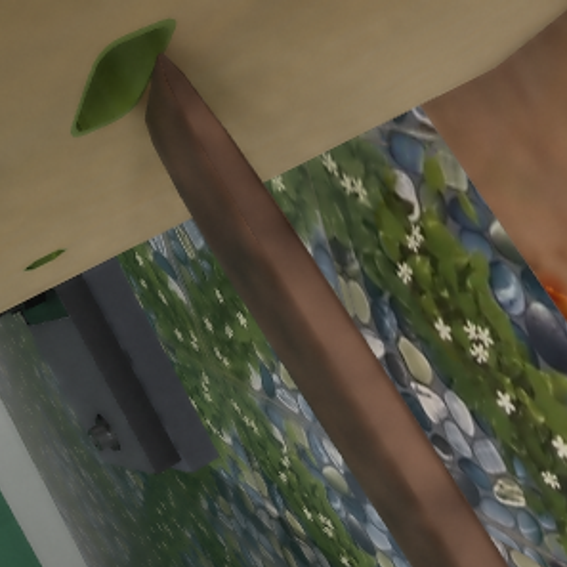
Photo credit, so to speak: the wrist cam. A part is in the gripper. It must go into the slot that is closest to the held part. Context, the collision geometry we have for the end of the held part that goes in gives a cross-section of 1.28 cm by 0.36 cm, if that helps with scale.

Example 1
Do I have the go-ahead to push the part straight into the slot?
No. Tilt the part's tail end 3.2 deg left, pivoting on its leading end. Roll it 7.8 deg clockwise, as seen from its tail end. Move the part 0.16 cm left and 0.16 cm toward the camera. Then push it straight in.
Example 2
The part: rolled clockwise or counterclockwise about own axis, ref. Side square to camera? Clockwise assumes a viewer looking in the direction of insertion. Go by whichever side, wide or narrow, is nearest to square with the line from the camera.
Clockwise
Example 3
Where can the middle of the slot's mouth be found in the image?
(119, 83)
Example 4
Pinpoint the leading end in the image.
(152, 89)
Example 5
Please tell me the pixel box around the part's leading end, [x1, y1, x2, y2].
[138, 49, 169, 122]
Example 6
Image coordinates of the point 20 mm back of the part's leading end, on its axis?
(325, 361)
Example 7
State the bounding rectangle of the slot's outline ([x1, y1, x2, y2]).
[76, 27, 168, 131]
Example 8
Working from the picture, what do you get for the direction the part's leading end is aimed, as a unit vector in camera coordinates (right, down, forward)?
[-0.53, -0.83, -0.16]
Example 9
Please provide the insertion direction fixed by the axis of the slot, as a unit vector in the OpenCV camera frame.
[-0.48, -0.86, -0.15]
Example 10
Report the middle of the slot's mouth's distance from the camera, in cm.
7.0 cm
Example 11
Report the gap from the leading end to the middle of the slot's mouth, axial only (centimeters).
0.08
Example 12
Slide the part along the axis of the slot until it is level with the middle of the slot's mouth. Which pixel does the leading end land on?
(145, 77)
